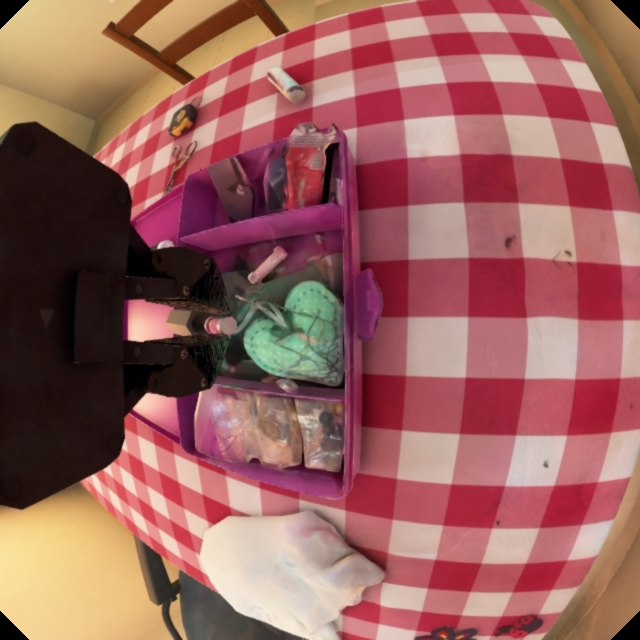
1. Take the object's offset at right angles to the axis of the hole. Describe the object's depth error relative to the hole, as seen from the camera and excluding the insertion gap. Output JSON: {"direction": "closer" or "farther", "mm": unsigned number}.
{"direction": "farther", "mm": 1.8}
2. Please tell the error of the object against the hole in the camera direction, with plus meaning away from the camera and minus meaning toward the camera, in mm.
+1.8 mm
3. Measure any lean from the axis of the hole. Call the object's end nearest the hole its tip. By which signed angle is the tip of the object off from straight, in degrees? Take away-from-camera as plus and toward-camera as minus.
+16°
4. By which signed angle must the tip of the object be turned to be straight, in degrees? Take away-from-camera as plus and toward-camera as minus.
-16°
